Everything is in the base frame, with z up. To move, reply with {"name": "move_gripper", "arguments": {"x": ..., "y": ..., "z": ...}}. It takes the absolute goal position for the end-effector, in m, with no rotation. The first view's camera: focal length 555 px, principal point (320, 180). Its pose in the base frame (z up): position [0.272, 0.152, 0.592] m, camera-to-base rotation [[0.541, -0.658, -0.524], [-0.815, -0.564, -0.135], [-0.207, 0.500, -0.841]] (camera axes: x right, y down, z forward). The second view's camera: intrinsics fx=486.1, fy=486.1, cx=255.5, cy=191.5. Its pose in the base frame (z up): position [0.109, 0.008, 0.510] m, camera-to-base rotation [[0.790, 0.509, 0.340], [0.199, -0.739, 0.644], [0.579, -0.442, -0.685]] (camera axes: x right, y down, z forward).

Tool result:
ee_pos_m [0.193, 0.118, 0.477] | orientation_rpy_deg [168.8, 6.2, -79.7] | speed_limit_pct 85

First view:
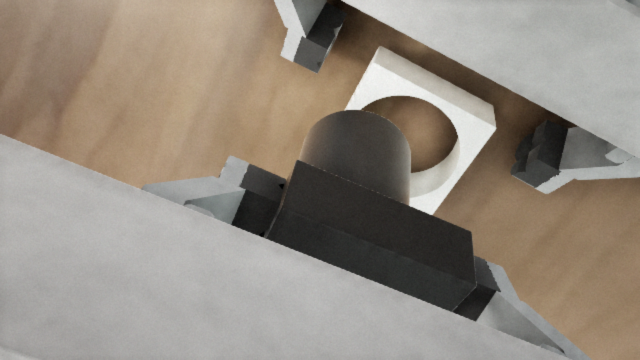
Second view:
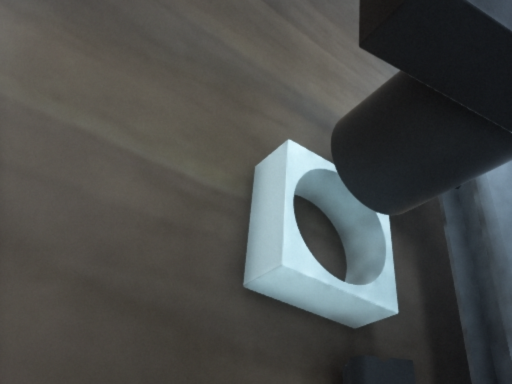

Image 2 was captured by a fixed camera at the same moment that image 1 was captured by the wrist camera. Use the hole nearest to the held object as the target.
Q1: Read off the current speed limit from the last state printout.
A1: 85%
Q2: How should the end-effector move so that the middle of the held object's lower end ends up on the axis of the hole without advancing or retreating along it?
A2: {"name": "move_gripper", "arguments": {"x": 0.197, "y": 0.104, "z": 0.477}}
